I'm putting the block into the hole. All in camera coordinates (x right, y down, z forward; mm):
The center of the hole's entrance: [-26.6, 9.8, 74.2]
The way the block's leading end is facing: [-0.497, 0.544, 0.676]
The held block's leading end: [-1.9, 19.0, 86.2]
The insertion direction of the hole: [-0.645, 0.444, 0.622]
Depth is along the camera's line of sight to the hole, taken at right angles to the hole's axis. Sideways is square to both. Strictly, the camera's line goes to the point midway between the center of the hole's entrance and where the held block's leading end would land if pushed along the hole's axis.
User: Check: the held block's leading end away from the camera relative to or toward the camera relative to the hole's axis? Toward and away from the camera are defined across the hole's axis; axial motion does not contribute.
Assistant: Away

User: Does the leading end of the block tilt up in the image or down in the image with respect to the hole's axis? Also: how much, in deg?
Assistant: Down, 9 deg

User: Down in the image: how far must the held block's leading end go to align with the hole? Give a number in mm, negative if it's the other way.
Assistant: -20.1

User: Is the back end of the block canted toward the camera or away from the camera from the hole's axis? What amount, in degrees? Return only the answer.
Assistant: Toward, 6 deg
